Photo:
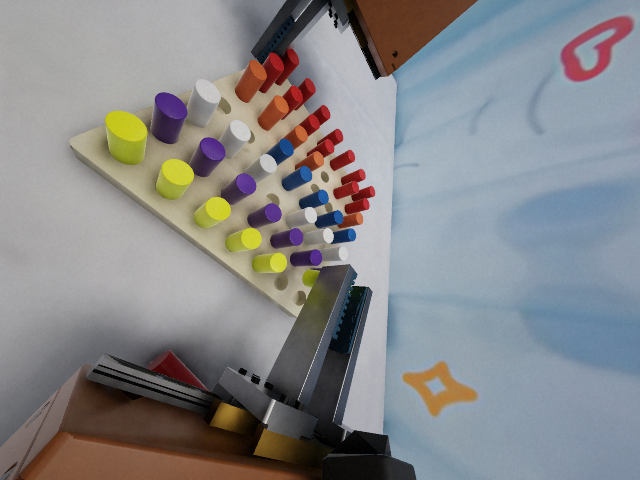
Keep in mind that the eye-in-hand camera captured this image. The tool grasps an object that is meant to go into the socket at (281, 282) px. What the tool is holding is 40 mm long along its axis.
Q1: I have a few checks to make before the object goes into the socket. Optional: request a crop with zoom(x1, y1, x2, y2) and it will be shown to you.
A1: zoom(240, 220, 340, 320)
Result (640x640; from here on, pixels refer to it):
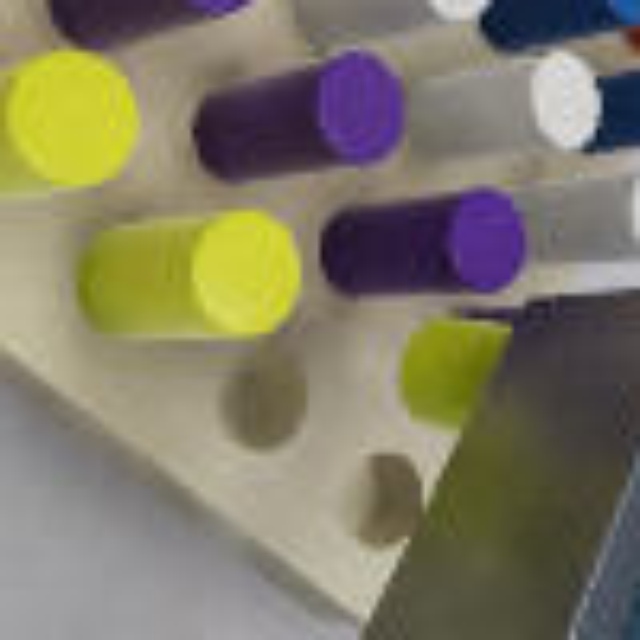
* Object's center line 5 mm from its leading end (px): [466, 377]
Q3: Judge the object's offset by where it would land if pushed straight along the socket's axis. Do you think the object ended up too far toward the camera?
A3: No
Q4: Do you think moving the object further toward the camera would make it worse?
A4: No
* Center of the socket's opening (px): [266, 399]
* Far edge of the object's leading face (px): [486, 374]
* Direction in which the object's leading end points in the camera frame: [-0.64, 0.02, 0.77]
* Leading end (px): [442, 372]
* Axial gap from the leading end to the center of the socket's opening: 27 mm
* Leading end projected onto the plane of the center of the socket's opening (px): [318, 369]
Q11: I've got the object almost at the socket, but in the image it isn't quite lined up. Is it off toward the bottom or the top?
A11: top
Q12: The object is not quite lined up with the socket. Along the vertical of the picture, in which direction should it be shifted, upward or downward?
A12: Downward
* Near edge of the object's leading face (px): [397, 369]
